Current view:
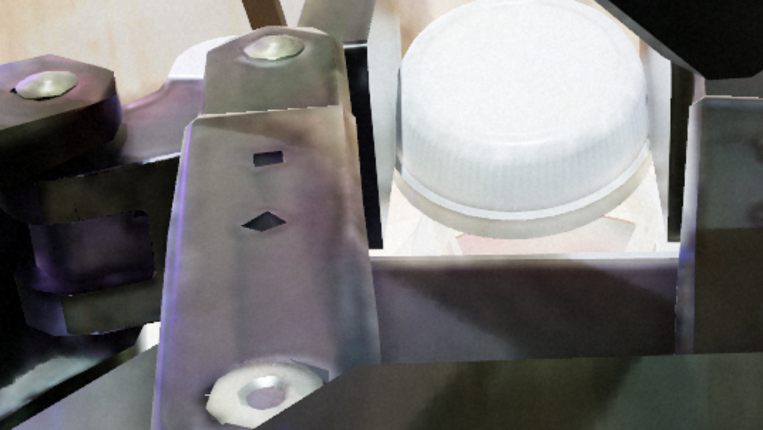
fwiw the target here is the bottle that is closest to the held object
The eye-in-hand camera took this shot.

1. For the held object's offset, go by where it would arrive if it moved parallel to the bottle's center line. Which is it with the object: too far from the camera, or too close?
Too far from the camera, 6.0 mm.
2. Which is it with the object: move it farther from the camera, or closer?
Move it closer to the camera, 6.0 mm.
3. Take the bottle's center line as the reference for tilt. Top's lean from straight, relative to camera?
11° away from the camera.
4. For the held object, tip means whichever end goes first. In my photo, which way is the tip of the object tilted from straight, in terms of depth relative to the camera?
Toward the camera
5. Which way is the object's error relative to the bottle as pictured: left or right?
Left
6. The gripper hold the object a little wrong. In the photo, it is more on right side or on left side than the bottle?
Left side
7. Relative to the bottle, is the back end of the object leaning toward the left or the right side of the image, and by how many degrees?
Toward the right side, 2 degrees
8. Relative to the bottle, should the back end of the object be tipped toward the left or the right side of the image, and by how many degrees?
Toward the left side, 2 degrees
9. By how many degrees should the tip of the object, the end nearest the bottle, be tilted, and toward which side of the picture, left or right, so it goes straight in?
2° to the right
